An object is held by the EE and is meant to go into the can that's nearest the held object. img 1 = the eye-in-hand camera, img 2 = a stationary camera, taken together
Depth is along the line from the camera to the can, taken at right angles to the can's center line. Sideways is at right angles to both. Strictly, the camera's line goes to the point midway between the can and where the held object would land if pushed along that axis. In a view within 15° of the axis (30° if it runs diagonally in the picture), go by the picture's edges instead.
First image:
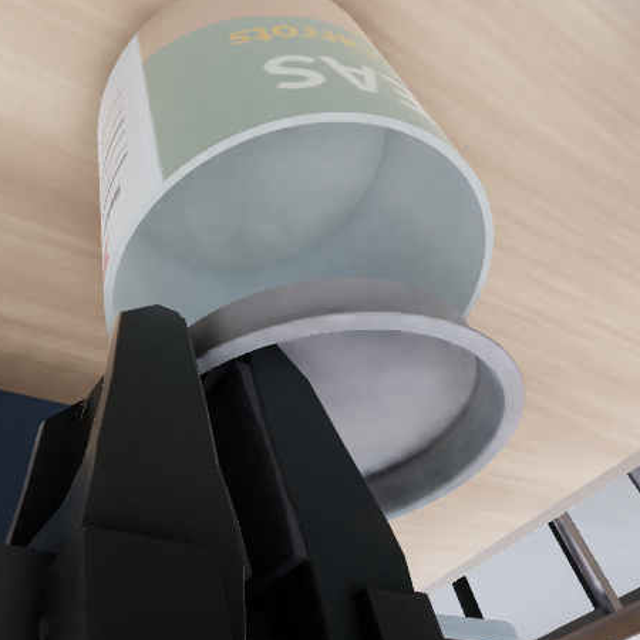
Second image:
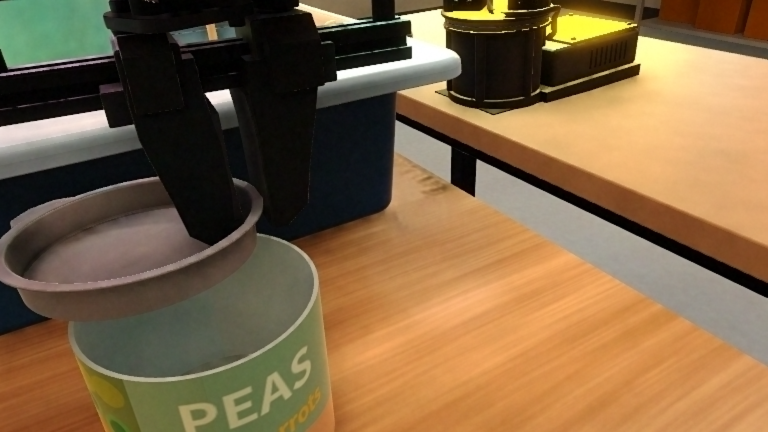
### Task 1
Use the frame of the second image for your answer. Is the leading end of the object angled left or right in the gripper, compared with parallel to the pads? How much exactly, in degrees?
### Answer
0°
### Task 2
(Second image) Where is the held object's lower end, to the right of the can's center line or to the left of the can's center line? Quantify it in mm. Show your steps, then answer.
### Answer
Leading end at (145, 255), can at (198, 293)
Gap along the axis ≈ 7.5 mm
Pushed straight in, it lands at (152, 278)
Its miss has a component of 41.1 px left
Scale that way ≈ 3.97 px/mm
Offset = 41.1 / 3.97 = 10.4 mm
=> 10.4 mm left
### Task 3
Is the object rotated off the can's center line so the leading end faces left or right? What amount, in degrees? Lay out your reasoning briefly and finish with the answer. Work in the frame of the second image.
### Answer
Leading end at (145, 255)
10 mm back along its center line: (136, 222)
If it were straight, that would be at (136, 223)
The difference has a component of 0.3 px left
At about 4.15 px/mm, that's 0.3 / 4.15 = 0.1 mm
Its back end leans asin(0.1 / 10) = 1° that way, so its leading end points right
=> 1° right
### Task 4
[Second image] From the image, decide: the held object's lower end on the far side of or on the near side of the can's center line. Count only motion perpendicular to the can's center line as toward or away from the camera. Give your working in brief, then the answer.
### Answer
The second image: leading end at (145, 255), can at (198, 293)
The first image: leading end at (305, 405), can at (300, 304)
Let g be the gap along the axis, d the offset away from the second image's camera, and s the offset to the right in the second image
s ≈ -10.4 mm
In the second image it looks 13.4 mm out along the axis: 0.83 g + 0.56 d + 0.02 s = 13.4
In the first image it looks -4.8 mm across the axis (right is positive): -0.81 d - 0.58 s = -4.8
Solving: g = 7.4 mm, d = 13.4 mm
=> far side
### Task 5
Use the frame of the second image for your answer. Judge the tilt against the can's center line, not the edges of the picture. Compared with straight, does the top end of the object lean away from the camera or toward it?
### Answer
away
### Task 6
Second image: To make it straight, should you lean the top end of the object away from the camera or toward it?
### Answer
toward
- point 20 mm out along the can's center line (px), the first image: (332, 396)
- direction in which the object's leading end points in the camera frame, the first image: [-0.10, -0.79, 0.60]
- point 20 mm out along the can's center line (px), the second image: (183, 228)
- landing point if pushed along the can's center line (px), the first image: (296, 374)
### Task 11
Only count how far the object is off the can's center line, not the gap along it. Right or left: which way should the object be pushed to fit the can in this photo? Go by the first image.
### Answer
It should be pushed to the right.
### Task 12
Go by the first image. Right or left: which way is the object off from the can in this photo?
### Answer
It's off to the left.
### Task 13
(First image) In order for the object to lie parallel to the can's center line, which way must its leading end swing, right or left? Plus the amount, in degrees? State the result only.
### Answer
3° left
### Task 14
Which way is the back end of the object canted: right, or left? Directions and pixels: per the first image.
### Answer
It's canted left.
